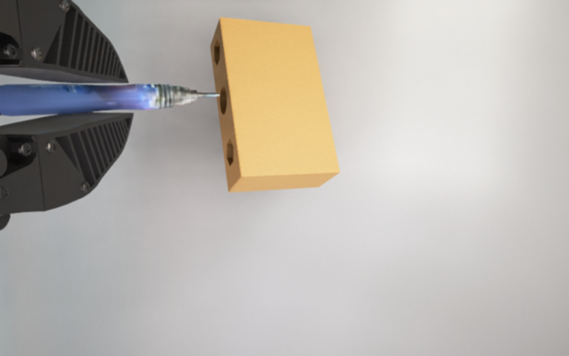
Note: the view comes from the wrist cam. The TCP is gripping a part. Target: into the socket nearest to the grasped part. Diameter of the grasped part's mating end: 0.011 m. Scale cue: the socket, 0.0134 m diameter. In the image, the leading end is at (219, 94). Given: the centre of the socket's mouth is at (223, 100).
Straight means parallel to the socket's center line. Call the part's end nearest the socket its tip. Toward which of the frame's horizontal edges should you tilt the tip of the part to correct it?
Toward the bottom edge

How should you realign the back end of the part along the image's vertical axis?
Tilt it up

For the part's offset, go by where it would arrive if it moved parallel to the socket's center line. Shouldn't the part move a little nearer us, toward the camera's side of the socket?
No

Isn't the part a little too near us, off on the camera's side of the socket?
Yes

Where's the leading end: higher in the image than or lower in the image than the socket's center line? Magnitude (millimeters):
2.7 mm higher

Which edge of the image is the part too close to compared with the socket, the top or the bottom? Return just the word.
top
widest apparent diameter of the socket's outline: 28 px
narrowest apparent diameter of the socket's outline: 7 px
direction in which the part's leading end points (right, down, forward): [0.91, -0.11, 0.41]
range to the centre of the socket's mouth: 21.2 cm
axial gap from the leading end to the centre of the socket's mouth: 3.4 mm
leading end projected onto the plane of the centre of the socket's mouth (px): (227, 95)
